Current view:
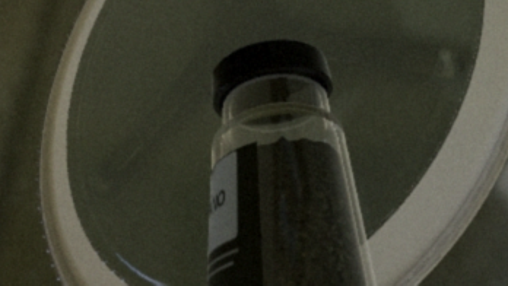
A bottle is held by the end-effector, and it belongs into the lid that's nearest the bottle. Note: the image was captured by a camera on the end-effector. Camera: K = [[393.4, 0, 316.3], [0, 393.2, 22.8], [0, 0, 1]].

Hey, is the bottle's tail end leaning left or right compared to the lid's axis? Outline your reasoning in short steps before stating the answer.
Leading end at (276, 105)
50 mm back along its center line: (290, 261)
If it were straight, that would be at (300, 263)
The difference has a component of 10.1 px left
At about 3.62 px/mm, that's 10.1 / 3.62 = 2.8 mm
Its tail end leans asin(2.8 / 50) = 3° that way, so its leading end points right
Answer: Left
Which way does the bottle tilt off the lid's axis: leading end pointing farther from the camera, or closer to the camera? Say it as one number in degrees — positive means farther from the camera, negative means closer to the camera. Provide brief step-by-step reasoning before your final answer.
If it were straight, the bottle would be seen about 64° from end-on
It's seen about 57° from end-on
Its tail end leans 64 - 57 = 7° closer to the camera, so its leading end points farther from the camera
Answer: 7
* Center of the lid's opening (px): (274, 99)
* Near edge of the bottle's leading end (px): (271, 74)
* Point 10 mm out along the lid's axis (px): (278, 124)
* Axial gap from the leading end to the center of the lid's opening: 3.9 mm
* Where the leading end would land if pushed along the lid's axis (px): (274, 96)
